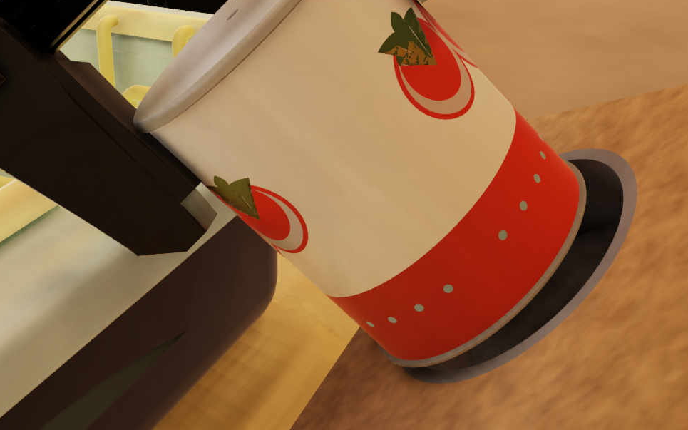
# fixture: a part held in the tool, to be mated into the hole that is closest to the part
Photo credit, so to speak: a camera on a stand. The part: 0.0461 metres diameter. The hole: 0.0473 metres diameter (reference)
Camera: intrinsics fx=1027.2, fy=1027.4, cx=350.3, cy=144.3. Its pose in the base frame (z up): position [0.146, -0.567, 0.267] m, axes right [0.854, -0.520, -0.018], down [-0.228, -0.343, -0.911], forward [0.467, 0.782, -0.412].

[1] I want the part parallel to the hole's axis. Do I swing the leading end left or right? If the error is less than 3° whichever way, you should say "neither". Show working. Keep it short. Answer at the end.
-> Leading end at (477, 258)
50 mm back along its center line: (275, 57)
If it were straight, that would be at (277, 54)
The difference has a component of 3.2 px left
At about 6.29 px/mm, that's 3.2 / 6.29 = 0.5 mm
Its tail end leans asin(0.5 / 50) = 1° that way, so its leading end points right
=> neither
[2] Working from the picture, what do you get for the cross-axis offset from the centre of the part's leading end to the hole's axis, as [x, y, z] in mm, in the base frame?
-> [2.7, -0.9, 2.4]
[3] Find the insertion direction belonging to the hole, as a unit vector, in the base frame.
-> [0.56, -0.35, -0.75]
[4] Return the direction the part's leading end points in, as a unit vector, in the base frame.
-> [0.56, -0.36, -0.75]
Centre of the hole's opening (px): (508, 259)
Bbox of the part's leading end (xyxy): [378, 159, 587, 368]
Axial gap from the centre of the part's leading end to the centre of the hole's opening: 4.0 mm
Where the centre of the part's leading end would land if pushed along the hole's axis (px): (492, 273)
